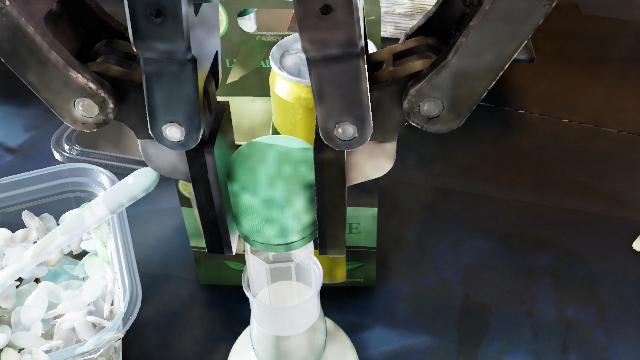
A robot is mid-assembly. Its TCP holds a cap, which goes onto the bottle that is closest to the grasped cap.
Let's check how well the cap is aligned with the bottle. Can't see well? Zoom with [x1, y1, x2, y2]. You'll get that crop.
[200, 140, 370, 310]
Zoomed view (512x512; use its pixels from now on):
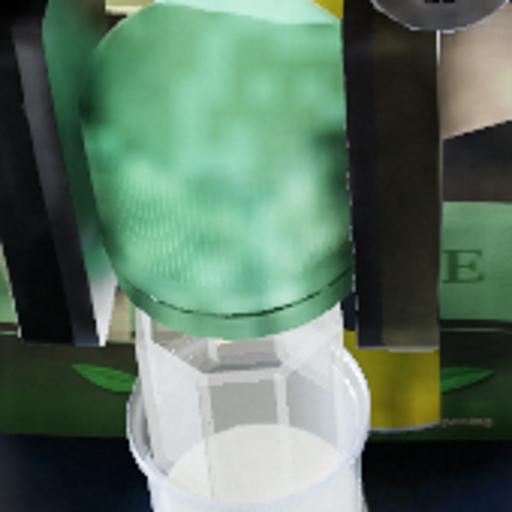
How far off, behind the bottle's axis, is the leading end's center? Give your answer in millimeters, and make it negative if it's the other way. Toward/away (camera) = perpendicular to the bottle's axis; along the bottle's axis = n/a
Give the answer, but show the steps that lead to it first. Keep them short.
Leading end at [243, 237], bottle at [237, 305]
Gap along the axis ≈ 6.1 mm
Pushed straight on, it lands at [247, 283]
Its miss has a component of 21.1 px away from the viewer
Scale that way ≈ 7.53 px/mm
Offset = 21.1 / 7.53 = 2.8 mm
Answer: 2.8
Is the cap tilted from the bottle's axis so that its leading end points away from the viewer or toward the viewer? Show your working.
Leading end at [243, 237]
20 mm back along its center line: [223, 80]
If it were straight, that would be at [226, 71]
The difference has a component of 8.8 px toward the viewer
At about 7.25 px/mm, that's 8.8 / 7.25 = 1.2 mm
Its top leans asin(1.2 / 20) = 3° that way, so its leading end points away from the viewer
Answer: away
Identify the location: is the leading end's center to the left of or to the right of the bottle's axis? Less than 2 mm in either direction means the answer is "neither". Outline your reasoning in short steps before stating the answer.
Leading end at [243, 237], bottle at [237, 305]
Gap along the axis ≈ 6.1 mm
Pushed straight on, it lands at [247, 283]
Its miss has a component of 12.2 px to the right
Scale that way ≈ 10.53 px/mm
Offset = 12.2 / 10.53 = 1.2 mm
Answer: neither
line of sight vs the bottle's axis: 44°
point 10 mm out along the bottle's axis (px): [229, 229]
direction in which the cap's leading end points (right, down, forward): [0.04, 0.72, 0.69]
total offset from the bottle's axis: 3.0 mm
